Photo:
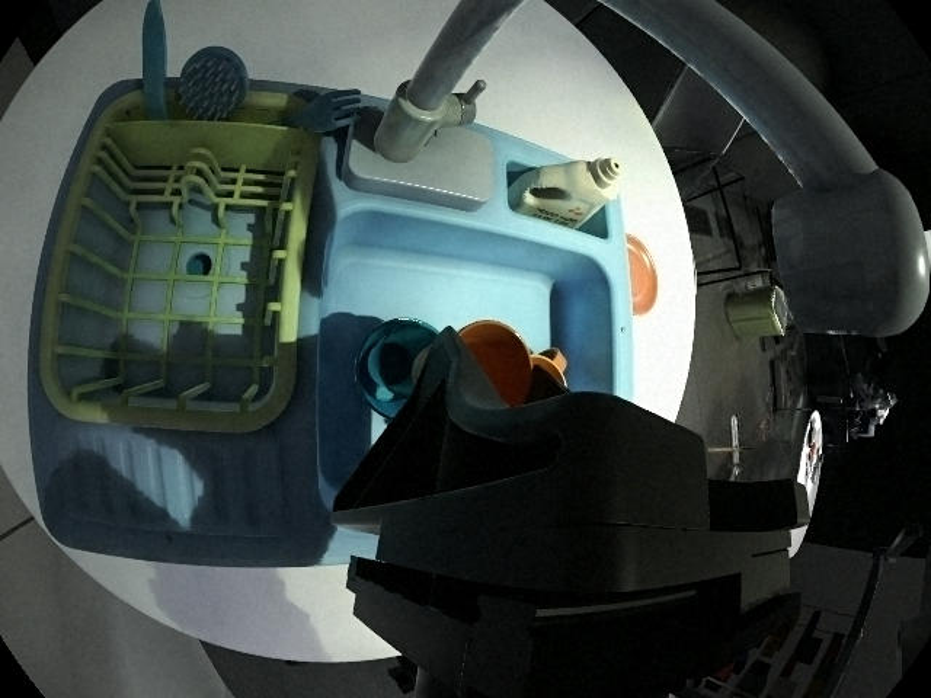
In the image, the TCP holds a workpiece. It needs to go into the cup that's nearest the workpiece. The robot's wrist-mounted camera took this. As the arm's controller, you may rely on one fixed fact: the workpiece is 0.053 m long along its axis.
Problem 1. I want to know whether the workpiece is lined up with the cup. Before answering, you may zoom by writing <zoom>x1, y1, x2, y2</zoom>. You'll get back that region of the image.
<zoom>340, 280, 530, 470</zoom>
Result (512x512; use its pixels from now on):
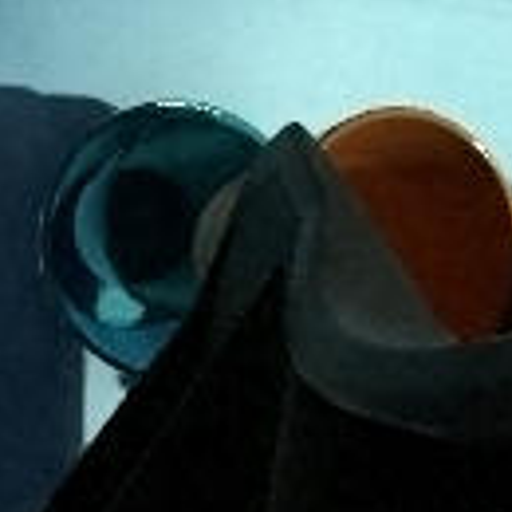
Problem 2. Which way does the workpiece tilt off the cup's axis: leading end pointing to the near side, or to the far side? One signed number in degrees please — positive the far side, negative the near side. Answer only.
-1
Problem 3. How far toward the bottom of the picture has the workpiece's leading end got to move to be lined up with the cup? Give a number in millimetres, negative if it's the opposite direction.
-7.2
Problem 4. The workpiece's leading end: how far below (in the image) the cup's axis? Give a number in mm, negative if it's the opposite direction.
7.2
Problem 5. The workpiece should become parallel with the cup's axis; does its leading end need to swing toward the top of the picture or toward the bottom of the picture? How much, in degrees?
up, 1 deg
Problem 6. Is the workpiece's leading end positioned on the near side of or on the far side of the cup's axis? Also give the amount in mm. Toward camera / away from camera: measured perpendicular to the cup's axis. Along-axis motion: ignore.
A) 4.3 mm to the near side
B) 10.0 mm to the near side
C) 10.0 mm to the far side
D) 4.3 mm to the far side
C
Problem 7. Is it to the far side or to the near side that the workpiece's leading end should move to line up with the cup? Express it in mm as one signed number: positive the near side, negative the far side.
10.0
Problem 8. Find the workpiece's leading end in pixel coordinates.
(267, 252)
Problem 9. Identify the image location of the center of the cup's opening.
(203, 218)
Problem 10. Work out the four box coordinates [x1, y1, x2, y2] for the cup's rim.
[108, 120, 293, 316]
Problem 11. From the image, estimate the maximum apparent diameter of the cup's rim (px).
197 px
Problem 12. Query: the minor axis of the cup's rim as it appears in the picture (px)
185 px
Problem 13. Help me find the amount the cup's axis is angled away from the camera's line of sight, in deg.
19 deg
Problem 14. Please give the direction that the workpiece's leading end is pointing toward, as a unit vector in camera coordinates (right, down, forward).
[-0.45, 0.07, 0.89]
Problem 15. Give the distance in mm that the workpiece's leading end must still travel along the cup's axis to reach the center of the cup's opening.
6.9 mm
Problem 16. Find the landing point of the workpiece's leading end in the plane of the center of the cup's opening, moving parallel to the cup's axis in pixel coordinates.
(253, 252)
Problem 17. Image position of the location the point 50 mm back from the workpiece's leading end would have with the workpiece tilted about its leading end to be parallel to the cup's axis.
(398, 251)
